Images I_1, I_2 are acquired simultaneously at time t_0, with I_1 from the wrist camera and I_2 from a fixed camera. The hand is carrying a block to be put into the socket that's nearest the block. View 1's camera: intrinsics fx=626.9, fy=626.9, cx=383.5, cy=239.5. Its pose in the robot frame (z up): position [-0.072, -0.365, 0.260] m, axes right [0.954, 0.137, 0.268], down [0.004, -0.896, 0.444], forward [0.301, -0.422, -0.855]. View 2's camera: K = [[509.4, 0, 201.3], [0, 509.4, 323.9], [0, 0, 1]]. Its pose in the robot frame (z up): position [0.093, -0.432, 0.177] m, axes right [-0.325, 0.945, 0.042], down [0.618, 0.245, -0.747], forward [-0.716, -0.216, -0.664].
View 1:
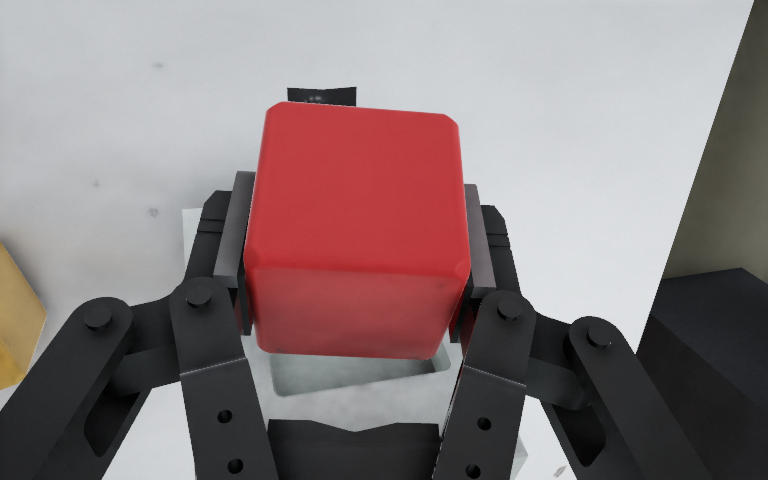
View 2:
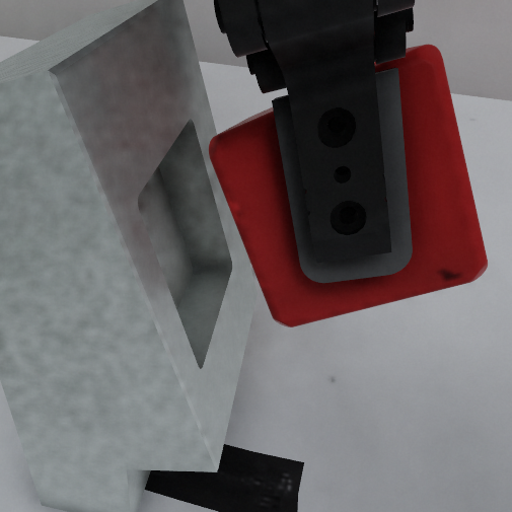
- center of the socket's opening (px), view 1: x=348, y=312
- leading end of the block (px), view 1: x=350, y=282
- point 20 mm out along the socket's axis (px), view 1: x=353, y=269
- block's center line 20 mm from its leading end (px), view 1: x=354, y=244
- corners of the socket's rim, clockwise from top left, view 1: x=254, y=260, x=405, y=244, x=453, y=369, x=274, y=398
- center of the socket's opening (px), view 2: x=196, y=241
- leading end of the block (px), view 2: x=258, y=217
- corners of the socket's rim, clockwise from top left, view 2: x=191, y=115, x=233, y=265, x=200, y=373, x=135, y=200
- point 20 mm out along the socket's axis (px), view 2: x=265, y=231
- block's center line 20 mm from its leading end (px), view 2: x=332, y=191
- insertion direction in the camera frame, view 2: [-0.94, 0.07, 0.34]
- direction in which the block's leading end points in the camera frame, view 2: [-0.88, 0.24, 0.40]
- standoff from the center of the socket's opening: 19 mm
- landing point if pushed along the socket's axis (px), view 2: x=193, y=226
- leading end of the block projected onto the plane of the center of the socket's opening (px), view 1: x=345, y=322
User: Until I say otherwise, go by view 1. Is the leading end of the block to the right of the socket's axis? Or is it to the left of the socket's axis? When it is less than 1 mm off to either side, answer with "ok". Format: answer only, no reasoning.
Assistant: ok
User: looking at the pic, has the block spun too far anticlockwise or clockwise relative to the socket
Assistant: clockwise
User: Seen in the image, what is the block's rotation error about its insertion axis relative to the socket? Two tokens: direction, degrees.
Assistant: clockwise 13
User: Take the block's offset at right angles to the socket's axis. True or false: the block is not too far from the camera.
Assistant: True
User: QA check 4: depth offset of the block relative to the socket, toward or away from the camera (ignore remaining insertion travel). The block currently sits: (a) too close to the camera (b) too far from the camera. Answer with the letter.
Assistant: a
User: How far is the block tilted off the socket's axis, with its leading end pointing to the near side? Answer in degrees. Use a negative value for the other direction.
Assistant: -11
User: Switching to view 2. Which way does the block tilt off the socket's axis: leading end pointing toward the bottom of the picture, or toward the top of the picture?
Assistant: down
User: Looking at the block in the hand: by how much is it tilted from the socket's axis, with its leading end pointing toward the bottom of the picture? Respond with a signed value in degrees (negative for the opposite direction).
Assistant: 11
